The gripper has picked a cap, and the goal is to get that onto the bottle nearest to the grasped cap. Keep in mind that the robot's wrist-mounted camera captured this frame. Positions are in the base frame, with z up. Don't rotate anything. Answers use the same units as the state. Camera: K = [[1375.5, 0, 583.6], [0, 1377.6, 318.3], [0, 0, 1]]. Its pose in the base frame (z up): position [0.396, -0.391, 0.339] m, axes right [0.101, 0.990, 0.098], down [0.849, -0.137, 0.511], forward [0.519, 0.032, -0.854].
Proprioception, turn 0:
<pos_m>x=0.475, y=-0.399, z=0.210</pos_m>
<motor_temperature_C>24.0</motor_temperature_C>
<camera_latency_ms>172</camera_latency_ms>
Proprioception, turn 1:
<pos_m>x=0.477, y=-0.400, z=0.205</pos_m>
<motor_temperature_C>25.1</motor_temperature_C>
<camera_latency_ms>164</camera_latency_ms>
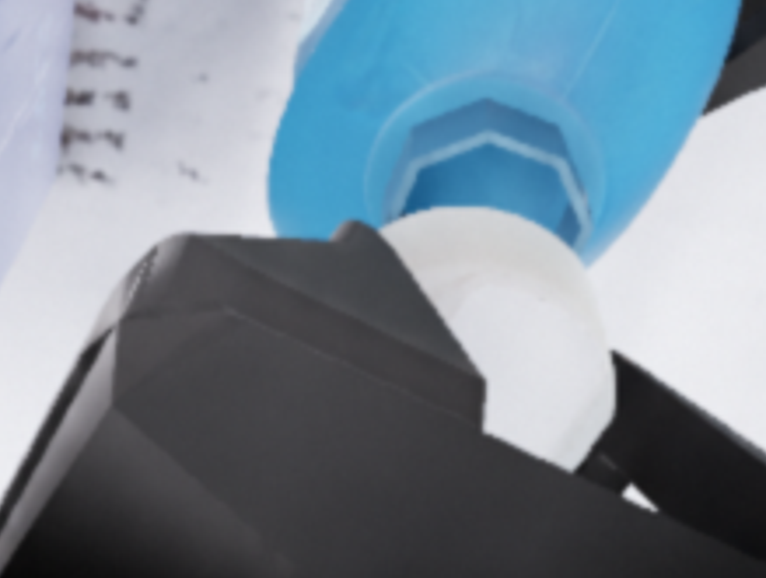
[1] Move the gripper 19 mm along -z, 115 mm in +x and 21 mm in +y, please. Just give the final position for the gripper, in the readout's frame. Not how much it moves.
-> x=0.592, y=-0.379, z=0.186
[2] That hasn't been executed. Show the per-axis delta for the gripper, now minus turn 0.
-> x=0.002, y=-0.001, z=-0.005
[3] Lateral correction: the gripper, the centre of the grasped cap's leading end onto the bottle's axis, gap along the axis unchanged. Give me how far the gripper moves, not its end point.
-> x=-0.002, y=0.004, z=0.000
